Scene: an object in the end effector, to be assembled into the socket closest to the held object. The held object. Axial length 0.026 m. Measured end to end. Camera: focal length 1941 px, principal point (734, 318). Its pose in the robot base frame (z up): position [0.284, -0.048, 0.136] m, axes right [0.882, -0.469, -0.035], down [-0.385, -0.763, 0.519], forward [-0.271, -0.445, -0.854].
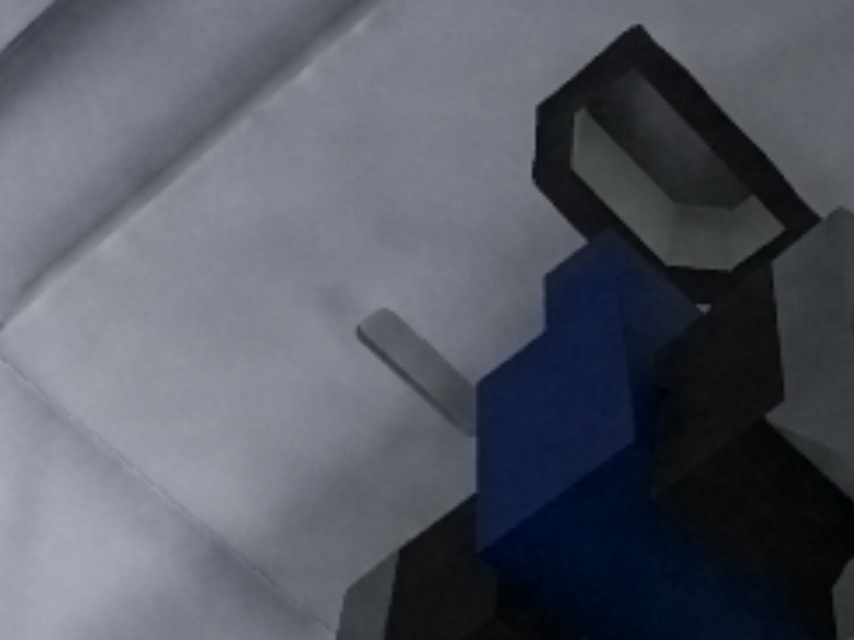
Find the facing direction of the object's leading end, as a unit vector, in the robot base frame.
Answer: [-0.09, 0.13, -0.99]
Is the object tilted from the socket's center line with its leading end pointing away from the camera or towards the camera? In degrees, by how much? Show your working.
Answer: If it were straight, the object would be seen about 32° from end-on
It's seen about 36° from end-on
Its rear end leans 36 - 32 = 4° away from the camera, so its leading end points towards the camera
Final answer: 4° towards
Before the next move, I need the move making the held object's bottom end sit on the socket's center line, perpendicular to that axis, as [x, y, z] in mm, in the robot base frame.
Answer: [-0.3, -0.2, 0.0]
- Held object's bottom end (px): (646, 332)
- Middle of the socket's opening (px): (665, 188)
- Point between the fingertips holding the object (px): (673, 452)
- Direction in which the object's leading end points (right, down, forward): [-0.11, -0.58, 0.81]
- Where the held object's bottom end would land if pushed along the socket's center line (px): (667, 184)
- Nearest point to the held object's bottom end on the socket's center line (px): (644, 336)
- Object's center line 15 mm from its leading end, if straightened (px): (628, 459)
